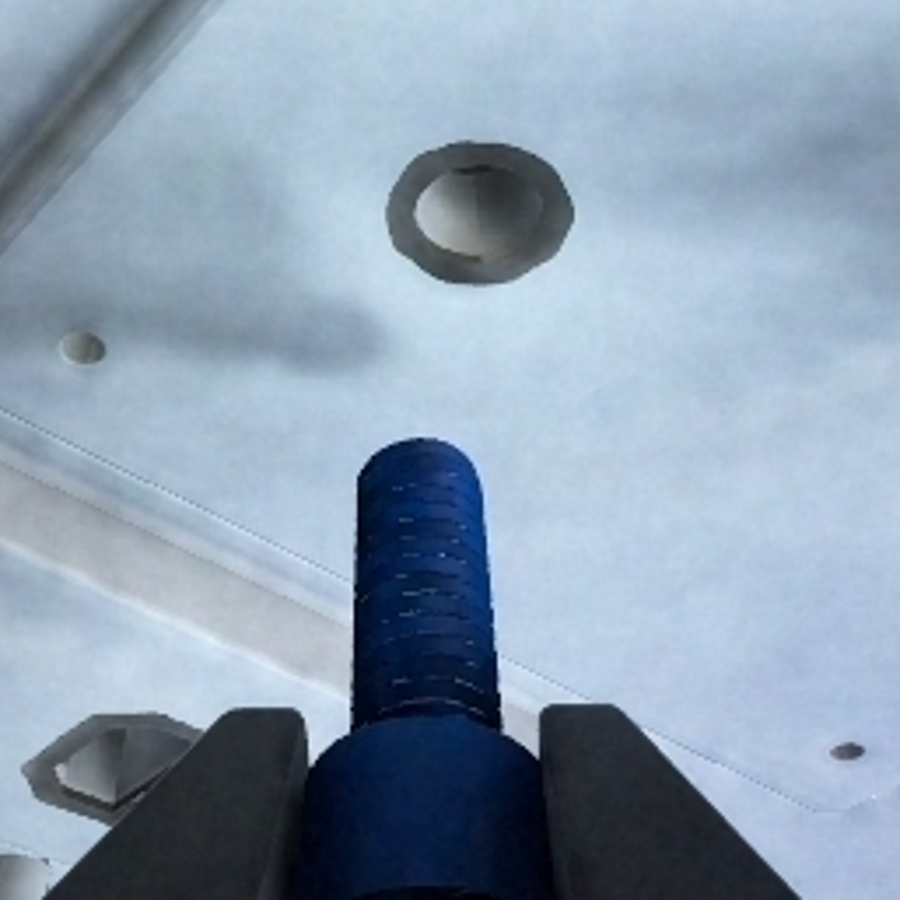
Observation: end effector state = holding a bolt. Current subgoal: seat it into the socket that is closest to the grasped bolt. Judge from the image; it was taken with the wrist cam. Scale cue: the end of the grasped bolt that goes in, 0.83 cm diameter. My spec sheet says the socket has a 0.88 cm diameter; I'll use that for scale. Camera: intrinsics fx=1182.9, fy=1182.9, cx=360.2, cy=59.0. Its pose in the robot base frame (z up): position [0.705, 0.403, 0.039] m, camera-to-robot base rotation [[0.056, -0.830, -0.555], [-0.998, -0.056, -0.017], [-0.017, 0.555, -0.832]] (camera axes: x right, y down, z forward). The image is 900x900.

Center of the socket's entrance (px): [479, 216]
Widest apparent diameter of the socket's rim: 130 px
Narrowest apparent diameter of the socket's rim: 97 px
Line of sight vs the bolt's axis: 46 degrees
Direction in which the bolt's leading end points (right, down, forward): [0.03, -0.44, 0.90]
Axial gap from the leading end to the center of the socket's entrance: 11.7 mm
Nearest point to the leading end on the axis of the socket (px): [492, 346]
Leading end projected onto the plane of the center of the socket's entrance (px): [415, 350]
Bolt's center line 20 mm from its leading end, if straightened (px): [428, 813]

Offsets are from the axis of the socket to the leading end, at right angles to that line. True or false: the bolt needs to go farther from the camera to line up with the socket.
False

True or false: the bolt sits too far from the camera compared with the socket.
True

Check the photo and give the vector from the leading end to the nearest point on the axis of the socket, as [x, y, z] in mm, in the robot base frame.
[13.4, -3.2, 0.0]

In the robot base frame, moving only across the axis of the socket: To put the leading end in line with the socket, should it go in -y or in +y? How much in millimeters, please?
-y, 3.2 mm

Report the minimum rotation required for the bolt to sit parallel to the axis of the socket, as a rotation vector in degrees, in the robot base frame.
[1, -8, 0]

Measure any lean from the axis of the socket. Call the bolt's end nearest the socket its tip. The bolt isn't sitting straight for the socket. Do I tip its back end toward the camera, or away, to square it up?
Away

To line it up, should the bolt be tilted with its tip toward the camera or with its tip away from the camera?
Tilt it 8° with its tip toward the camera.

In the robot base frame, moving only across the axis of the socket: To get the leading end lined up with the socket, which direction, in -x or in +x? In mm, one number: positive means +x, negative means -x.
13.4
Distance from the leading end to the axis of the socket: 13.8 mm
